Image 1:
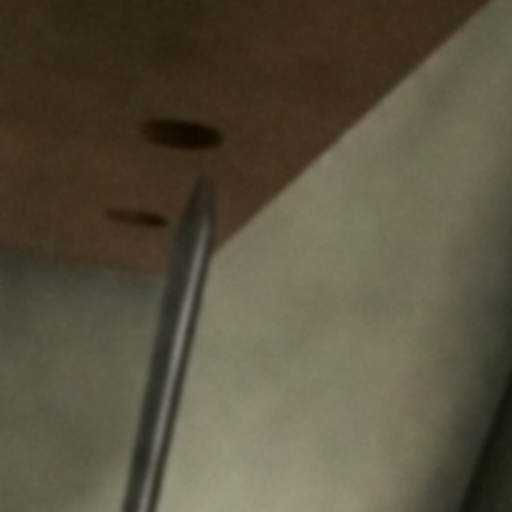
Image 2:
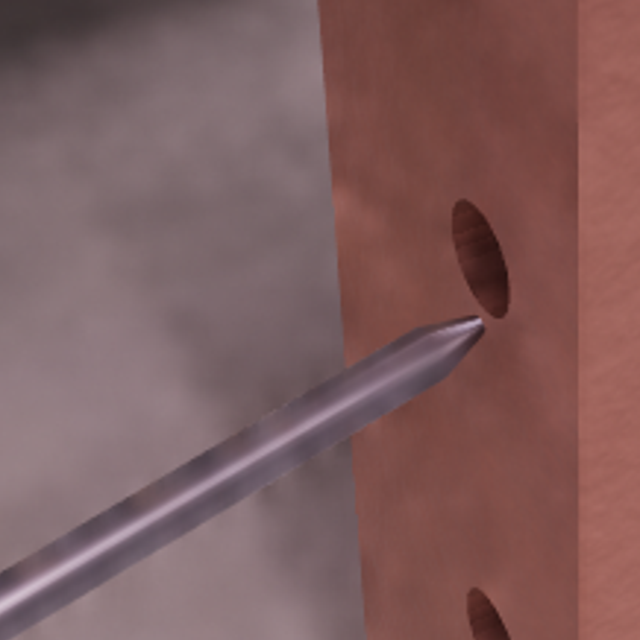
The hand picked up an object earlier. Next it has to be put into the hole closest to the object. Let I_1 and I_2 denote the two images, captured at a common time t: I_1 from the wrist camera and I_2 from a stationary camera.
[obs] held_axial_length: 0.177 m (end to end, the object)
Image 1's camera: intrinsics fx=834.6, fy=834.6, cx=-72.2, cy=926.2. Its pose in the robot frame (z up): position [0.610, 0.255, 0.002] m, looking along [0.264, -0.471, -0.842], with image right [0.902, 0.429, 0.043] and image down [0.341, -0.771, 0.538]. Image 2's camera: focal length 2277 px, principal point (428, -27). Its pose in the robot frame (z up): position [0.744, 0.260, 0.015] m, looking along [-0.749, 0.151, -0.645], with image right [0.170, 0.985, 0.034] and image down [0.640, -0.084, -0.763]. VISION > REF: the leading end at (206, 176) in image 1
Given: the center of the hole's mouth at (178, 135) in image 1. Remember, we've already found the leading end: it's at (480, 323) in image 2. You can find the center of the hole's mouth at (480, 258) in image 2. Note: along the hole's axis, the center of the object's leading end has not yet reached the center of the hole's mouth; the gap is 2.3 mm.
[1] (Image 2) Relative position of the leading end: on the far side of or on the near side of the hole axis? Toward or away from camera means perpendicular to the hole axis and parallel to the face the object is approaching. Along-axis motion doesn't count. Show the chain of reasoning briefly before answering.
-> Image 2: leading end at (480, 323), hole at (480, 258)
Image 1: leading end at (206, 176), hole at (178, 135)
Let g be the gap along the axis, d the offset away from image 2's camera, and s the offset downward in image 2
s ≈ 4.5 mm
In image 2 it looks 1.7 mm out along the axis: 0.94 g + 0.35 d = 1.7
In image 1 it looks 3.9 mm across the axis (right is positive): -0.78 d + 0.63 s = 3.9
Solving: g = 2.3 mm, d = -1.4 mm
So: near side
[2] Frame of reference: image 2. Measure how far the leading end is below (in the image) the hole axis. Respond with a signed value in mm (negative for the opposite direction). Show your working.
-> Leading end at (480, 323), hole at (480, 258)
Gap along the axis ≈ 2.3 mm
Pushed straight in, it lands at (507, 313)
Its miss has a component of 60.1 px toward the bottom of the picture
Scale that way ≈ 13.26 px/mm
Offset = 60.1 / 13.26 = 4.5 mm
So: 4.5
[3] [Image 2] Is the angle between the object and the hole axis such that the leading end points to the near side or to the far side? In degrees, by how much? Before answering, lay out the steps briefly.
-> If it were straight, the object would be seen about 70° from end-on
It's seen about 75° from end-on
Its back end leans 75 - 70 = 5° to the far side, so its leading end points to the near side
So: near side, 5°
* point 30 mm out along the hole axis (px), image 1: (106, 463)
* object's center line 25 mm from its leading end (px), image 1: (152, 439)
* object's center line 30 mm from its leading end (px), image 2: (130, 536)
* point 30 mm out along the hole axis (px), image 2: (110, 393)
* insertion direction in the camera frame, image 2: [0.89, -0.27, 0.37]
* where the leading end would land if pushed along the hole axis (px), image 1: (213, 147)
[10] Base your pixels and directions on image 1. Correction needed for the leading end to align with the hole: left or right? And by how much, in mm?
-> left, 3.9 mm
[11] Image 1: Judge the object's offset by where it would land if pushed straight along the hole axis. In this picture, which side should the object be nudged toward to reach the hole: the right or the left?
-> It should be nudged toward the left.
